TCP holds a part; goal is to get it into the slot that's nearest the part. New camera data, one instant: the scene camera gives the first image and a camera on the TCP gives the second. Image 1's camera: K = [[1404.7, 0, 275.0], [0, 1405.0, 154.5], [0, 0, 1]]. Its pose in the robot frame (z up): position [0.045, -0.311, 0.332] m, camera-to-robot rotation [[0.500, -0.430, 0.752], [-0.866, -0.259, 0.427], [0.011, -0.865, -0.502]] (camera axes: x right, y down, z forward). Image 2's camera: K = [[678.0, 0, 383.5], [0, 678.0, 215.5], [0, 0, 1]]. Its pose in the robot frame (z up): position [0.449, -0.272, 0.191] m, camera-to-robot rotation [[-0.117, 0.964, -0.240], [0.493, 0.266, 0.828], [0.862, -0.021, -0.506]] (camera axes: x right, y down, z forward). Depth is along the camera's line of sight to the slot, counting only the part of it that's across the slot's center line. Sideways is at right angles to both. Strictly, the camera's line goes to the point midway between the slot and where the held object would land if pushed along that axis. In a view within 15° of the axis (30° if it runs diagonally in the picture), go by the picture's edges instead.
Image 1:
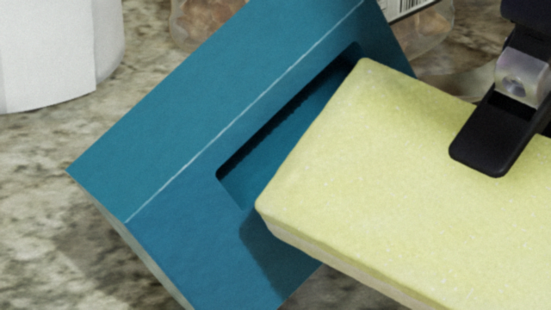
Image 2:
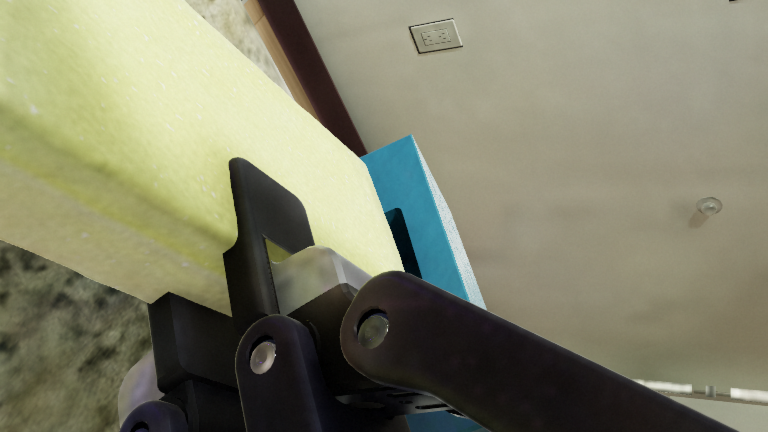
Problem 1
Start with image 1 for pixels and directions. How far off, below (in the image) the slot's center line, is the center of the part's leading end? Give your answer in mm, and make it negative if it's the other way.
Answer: 2
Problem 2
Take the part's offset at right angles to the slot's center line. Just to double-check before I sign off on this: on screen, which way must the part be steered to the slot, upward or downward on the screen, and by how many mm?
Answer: Upward, 2 mm
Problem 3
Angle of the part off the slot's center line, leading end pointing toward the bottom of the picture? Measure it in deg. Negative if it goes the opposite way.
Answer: 8
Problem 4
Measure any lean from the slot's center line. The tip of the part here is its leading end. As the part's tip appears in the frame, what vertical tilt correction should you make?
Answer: Tip tilted up
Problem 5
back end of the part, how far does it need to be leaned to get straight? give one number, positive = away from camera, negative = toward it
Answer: -13°
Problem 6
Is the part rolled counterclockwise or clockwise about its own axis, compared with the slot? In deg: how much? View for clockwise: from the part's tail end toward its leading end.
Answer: 0 deg
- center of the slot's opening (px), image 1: (298, 125)
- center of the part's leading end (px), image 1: (314, 142)
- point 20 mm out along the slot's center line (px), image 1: (332, 149)
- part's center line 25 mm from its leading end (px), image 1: (372, 170)
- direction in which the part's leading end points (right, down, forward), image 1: [-0.77, -0.37, 0.52]
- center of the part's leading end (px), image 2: (367, 270)
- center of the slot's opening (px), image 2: (386, 298)
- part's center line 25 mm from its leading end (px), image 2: (315, 233)
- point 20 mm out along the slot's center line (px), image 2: (356, 255)
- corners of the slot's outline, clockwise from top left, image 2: (335, 234), (401, 205), (452, 383), (365, 418)
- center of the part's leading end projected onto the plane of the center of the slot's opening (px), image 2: (384, 294)
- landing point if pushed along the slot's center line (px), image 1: (295, 129)
